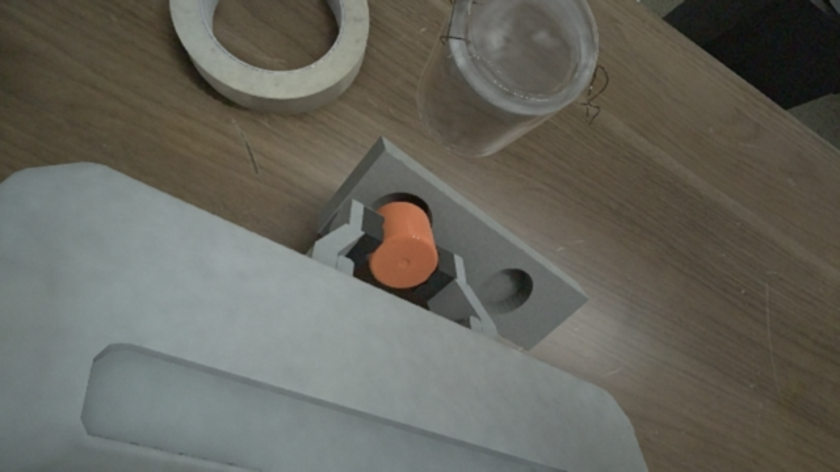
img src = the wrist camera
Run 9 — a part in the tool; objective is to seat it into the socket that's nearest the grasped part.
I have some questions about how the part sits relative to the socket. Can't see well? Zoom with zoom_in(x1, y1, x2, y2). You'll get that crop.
zoom_in(320, 160, 460, 300)
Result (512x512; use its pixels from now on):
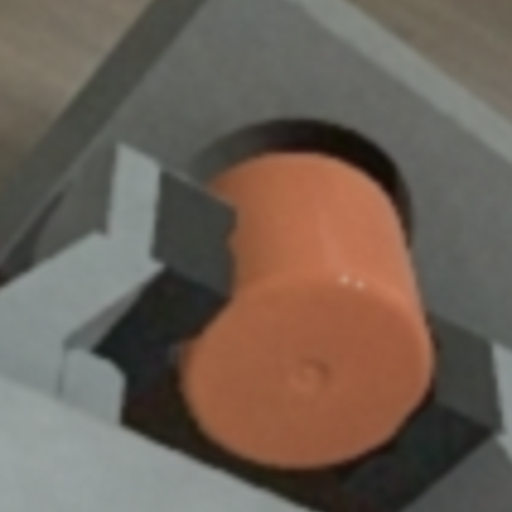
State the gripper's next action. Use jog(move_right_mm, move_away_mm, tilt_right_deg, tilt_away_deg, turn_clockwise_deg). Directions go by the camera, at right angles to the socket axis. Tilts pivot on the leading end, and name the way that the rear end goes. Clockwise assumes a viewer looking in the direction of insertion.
jog(0.2, 0.2, 4, -2, 0)
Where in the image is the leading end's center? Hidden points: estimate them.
(289, 250)
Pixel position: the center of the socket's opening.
(286, 233)
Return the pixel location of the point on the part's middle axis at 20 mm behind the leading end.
(305, 353)
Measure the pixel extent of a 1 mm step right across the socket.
8.4
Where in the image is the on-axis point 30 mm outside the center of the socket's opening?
(328, 379)
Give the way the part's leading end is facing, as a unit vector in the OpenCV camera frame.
[-0.13, -0.57, 0.81]
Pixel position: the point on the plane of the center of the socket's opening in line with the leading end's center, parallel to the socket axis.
(284, 232)
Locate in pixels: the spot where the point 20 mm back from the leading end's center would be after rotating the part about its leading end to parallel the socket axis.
(316, 346)
